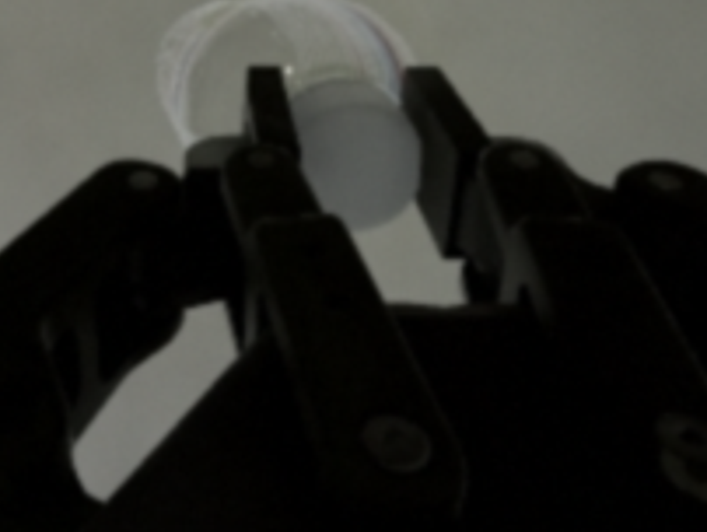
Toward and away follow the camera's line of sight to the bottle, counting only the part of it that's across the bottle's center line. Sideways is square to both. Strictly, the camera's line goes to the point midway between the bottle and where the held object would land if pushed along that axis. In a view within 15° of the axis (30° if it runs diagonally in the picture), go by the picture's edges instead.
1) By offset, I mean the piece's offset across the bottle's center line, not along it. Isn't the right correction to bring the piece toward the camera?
No
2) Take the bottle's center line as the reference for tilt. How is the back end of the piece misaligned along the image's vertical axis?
Tilted down
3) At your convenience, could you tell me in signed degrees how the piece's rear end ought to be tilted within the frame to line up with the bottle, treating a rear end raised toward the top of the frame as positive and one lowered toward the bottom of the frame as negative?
+14°
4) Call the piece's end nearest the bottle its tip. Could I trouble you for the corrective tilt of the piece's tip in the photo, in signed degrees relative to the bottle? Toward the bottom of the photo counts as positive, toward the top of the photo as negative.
+14°
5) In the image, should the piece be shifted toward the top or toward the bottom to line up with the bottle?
Toward the top
